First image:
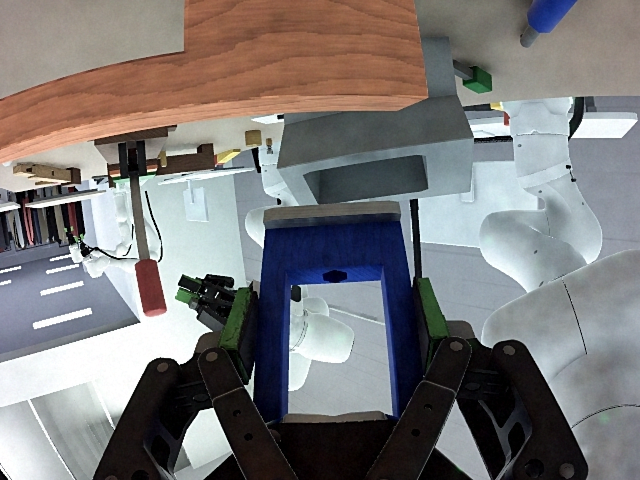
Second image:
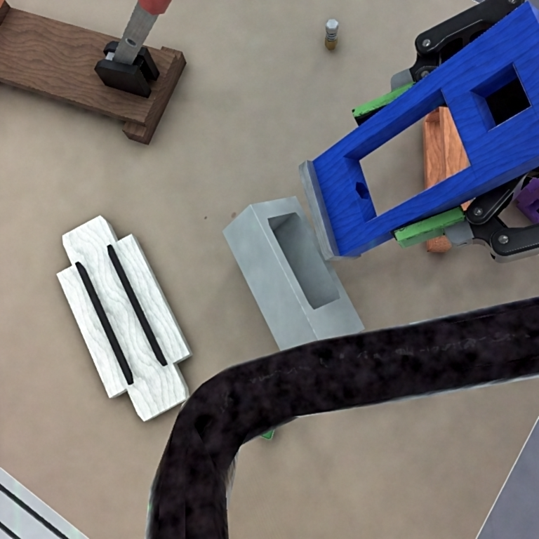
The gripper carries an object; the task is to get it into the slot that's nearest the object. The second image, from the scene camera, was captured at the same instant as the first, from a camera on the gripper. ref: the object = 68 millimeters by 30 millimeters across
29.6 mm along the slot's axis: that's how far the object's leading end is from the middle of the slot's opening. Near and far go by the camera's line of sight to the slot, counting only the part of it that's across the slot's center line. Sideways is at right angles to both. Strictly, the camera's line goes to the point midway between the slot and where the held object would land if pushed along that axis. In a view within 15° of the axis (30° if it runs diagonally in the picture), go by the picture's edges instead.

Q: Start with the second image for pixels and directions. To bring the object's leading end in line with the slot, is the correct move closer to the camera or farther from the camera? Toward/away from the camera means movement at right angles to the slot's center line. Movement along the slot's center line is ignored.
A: closer
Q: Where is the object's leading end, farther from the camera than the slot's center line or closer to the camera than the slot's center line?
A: farther
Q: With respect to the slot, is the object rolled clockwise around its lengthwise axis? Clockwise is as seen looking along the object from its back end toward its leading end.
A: yes
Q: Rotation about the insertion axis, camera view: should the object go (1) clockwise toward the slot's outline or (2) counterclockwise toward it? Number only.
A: 2
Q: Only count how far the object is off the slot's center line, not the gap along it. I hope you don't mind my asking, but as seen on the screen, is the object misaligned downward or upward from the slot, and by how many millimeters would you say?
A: Upward, 16.5 mm
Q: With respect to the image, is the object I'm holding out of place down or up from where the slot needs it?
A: up
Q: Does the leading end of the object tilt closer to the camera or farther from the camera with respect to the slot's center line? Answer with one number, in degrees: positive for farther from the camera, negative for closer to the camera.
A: -1.1
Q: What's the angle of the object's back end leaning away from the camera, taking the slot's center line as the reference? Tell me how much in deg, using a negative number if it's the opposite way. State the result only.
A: 1.1
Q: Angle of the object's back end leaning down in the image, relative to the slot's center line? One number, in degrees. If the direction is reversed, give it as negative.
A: 4.8
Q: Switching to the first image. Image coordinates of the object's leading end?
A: (332, 221)
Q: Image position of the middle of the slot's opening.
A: (367, 181)
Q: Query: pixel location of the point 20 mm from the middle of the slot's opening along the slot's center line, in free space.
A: (369, 209)
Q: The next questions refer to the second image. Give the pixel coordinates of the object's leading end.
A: (325, 213)
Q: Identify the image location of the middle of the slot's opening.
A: (304, 258)
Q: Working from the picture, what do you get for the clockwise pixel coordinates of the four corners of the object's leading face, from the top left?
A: (296, 165), (326, 171), (353, 260), (323, 260)
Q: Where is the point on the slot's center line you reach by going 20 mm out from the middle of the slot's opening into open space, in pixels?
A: (322, 245)
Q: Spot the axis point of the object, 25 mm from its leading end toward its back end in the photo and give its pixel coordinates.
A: (353, 196)
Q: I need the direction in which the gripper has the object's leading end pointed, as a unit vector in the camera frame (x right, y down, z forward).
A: [-0.62, 0.35, 0.71]
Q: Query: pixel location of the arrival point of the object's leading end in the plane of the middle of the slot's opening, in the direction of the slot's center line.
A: (298, 233)
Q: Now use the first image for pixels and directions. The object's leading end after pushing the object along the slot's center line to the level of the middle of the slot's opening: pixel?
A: (334, 179)
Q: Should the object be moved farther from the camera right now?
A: Yes
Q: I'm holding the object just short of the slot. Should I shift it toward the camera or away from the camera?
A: I should shift it away from the camera.
